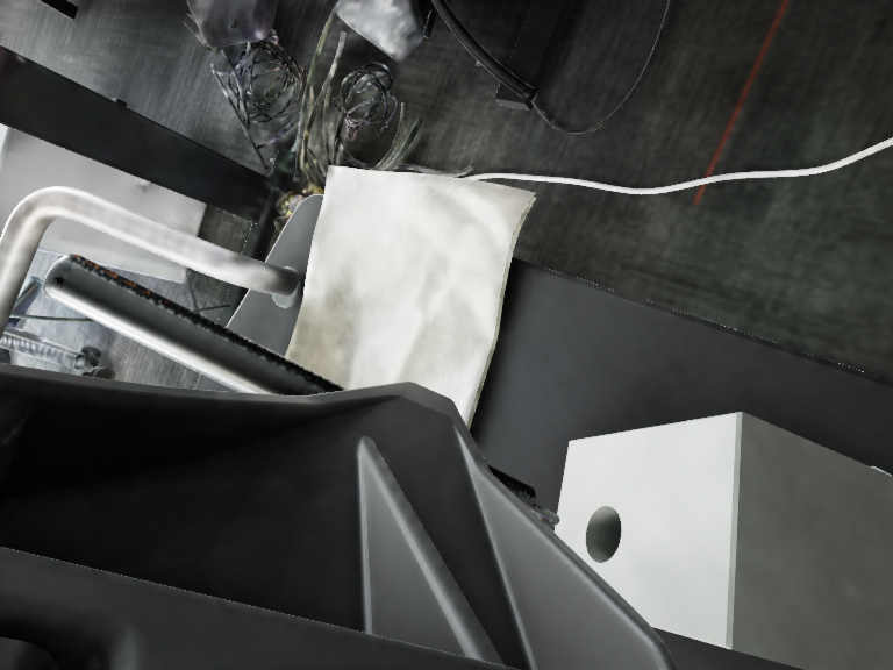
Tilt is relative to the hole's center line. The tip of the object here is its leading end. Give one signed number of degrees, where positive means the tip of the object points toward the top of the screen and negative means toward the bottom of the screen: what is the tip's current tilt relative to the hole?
-8
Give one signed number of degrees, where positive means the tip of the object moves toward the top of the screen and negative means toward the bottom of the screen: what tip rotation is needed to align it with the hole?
8
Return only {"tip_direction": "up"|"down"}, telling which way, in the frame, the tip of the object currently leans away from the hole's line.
{"tip_direction": "down"}
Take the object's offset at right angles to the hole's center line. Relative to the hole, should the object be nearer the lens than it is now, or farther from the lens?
Farther
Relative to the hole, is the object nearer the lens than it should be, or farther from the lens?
Nearer
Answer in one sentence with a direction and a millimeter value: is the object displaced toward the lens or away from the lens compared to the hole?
It is displaced 1.5 mm toward the lens.
